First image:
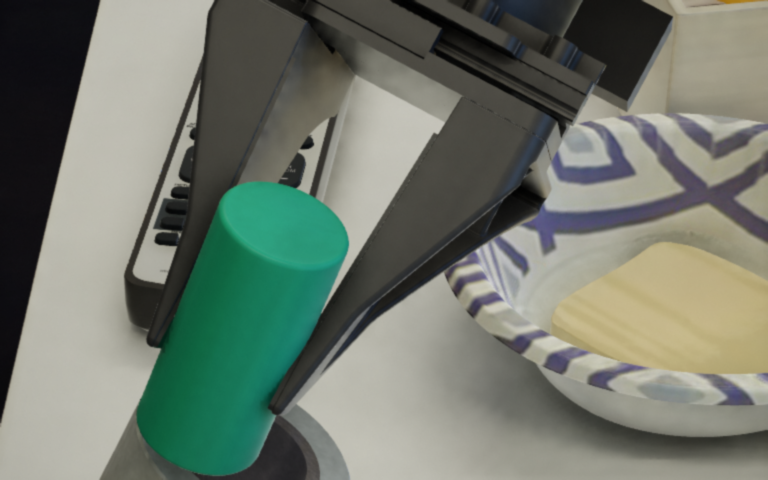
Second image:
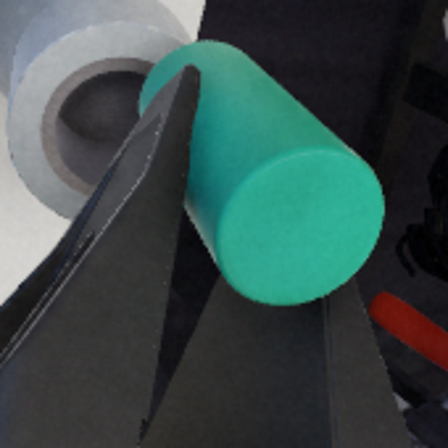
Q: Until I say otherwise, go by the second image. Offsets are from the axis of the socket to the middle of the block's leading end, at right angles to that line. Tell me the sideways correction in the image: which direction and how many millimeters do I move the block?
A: Left, 20.3 mm
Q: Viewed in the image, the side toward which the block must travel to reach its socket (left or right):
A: Left
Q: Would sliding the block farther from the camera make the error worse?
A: No
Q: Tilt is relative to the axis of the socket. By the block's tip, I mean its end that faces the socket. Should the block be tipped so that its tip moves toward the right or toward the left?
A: Its tip should move toward the right.
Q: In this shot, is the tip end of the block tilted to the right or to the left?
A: It's tilted to the left.
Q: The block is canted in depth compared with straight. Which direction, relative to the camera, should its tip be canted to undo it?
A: Away from the camera
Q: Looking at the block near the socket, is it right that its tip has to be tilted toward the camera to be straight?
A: No
